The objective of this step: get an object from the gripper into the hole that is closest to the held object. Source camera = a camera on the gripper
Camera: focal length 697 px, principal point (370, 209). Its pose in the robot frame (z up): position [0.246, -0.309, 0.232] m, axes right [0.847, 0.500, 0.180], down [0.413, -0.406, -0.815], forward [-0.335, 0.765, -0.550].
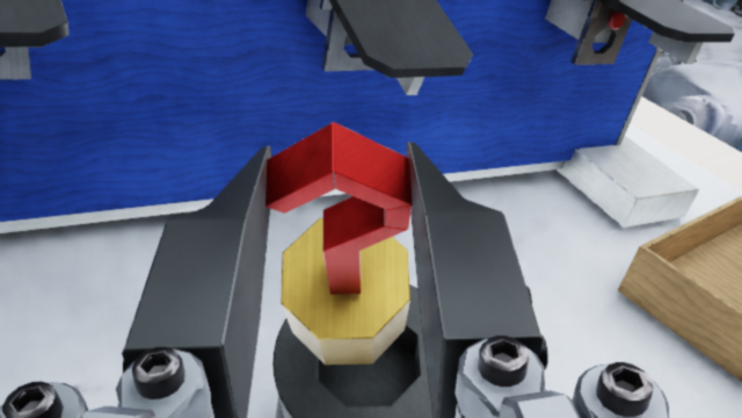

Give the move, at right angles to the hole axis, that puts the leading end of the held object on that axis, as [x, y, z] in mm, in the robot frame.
[6.4, 0.7, 0.0]

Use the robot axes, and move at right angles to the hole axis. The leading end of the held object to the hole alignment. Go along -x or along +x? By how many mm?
+x, 6 mm
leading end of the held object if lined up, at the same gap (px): (367, 317)
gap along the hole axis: 27 mm
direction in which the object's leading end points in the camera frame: [0.00, 0.41, 0.91]
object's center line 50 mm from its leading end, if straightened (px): (344, 211)
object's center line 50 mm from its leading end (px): (342, 249)
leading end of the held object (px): (348, 309)

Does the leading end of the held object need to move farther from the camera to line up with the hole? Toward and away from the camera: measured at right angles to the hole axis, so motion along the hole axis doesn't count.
no

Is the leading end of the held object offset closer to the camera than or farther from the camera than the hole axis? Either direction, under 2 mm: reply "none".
farther

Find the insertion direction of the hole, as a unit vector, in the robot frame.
[-0.04, 0.38, -0.92]

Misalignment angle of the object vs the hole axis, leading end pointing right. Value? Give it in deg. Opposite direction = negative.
0
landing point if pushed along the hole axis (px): (349, 347)
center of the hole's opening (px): (367, 355)

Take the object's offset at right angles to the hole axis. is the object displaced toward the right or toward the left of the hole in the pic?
toward the left

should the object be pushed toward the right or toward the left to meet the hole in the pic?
toward the right

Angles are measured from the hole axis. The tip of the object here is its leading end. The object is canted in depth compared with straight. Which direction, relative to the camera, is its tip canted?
Away from the camera

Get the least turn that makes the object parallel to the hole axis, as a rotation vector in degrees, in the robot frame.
[-10, -6, -2]
